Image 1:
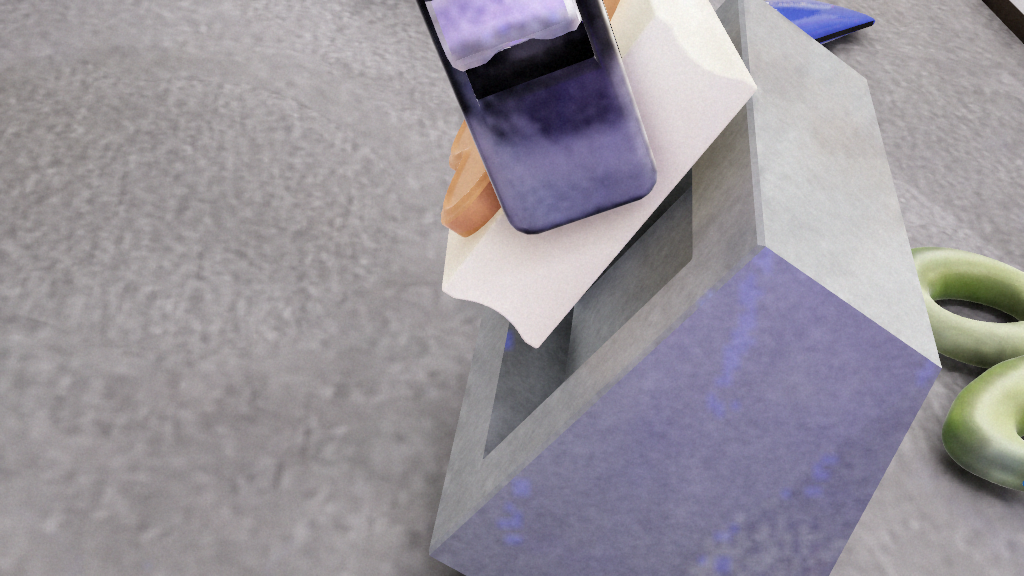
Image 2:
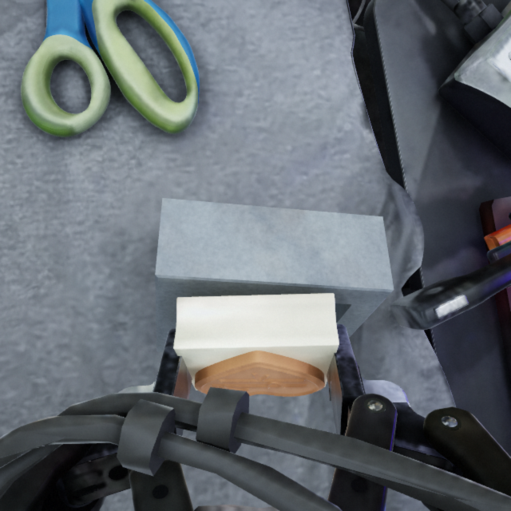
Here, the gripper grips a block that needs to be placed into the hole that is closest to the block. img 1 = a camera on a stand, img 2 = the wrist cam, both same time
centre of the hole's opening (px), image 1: [590, 265]
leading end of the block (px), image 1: [626, 159]
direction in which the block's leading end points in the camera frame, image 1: [0.81, 0.51, 0.27]
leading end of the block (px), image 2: [257, 323]
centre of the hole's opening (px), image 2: [268, 326]
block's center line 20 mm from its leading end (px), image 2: [258, 377]
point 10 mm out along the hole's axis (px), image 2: [269, 350]
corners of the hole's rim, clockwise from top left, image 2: [209, 296], [352, 304], [315, 349], [199, 344]
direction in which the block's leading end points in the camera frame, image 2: [-0.01, -0.87, 0.48]
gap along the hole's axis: 5.4 mm
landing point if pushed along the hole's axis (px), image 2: [257, 309]
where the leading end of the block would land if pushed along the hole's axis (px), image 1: [652, 177]
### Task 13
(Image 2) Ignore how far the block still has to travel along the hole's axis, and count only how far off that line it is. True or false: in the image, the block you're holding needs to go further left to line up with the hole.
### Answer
False
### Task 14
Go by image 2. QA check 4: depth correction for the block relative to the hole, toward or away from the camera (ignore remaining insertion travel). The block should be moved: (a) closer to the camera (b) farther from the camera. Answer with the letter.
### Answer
b
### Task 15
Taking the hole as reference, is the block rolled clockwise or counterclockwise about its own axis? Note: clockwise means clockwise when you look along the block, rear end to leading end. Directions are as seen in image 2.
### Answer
counterclockwise
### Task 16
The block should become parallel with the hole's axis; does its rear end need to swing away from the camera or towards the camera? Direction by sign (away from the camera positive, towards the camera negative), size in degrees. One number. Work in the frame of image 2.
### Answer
0
